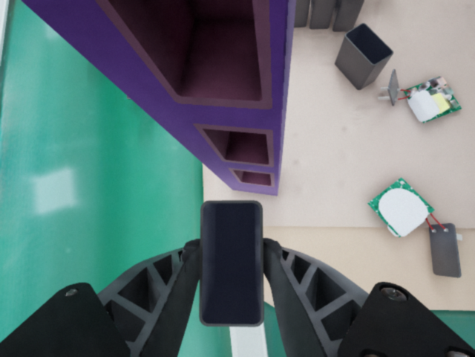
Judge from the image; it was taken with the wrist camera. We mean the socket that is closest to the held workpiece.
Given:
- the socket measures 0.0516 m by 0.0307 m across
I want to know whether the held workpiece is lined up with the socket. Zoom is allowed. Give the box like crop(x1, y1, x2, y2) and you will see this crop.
crop(80, 80, 350, 350)
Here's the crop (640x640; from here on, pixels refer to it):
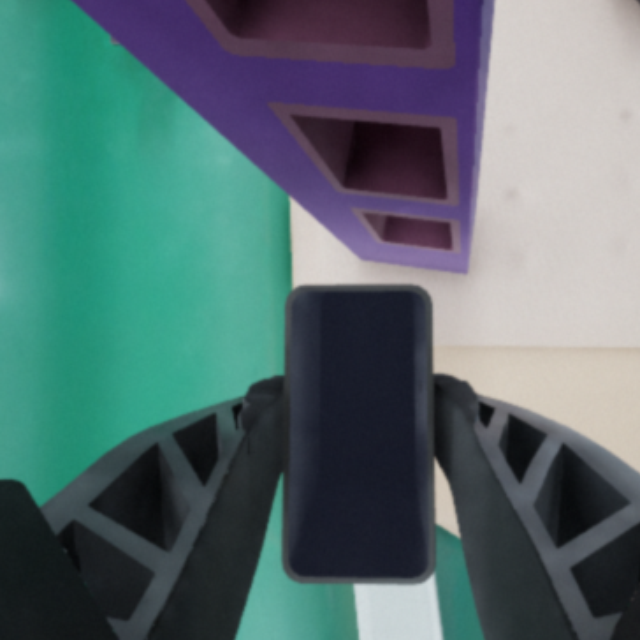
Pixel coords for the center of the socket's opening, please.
(381, 164)
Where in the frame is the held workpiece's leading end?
(363, 285)
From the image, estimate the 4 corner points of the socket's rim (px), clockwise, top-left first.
(289, 114), (440, 127), (447, 200), (343, 188)
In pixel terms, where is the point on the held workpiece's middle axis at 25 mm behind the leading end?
(363, 392)
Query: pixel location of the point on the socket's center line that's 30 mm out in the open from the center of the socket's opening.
(361, 286)
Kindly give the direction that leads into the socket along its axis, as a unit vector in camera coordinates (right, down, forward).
[0.16, -0.97, 0.19]
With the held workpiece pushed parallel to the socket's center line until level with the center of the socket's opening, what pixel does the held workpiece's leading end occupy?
(382, 168)
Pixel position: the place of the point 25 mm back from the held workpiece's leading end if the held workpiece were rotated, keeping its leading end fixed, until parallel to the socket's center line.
(346, 392)
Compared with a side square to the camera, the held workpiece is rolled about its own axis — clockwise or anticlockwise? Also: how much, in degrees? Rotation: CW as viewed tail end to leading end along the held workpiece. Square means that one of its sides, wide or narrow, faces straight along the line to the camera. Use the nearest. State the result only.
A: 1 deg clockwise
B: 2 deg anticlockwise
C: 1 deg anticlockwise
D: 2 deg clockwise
B
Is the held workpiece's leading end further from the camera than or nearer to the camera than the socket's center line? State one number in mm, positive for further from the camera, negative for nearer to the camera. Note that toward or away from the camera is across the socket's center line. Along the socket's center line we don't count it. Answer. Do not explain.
3
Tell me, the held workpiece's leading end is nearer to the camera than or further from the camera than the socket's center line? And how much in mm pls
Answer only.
3 mm further
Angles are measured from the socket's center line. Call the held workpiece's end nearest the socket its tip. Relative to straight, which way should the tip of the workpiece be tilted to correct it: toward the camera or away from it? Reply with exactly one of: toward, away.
away
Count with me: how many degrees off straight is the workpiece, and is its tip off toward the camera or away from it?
5 degrees, toward the camera.
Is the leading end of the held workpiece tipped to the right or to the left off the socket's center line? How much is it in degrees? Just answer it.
9 deg left
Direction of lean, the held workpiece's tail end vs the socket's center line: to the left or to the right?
right
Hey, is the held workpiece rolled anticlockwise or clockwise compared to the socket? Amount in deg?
8 deg clockwise
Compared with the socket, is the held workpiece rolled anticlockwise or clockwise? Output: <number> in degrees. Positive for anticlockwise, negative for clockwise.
-8
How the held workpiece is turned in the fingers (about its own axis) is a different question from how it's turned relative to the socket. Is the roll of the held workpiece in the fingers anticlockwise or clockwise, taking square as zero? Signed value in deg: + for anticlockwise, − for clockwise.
1
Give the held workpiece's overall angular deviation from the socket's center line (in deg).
11
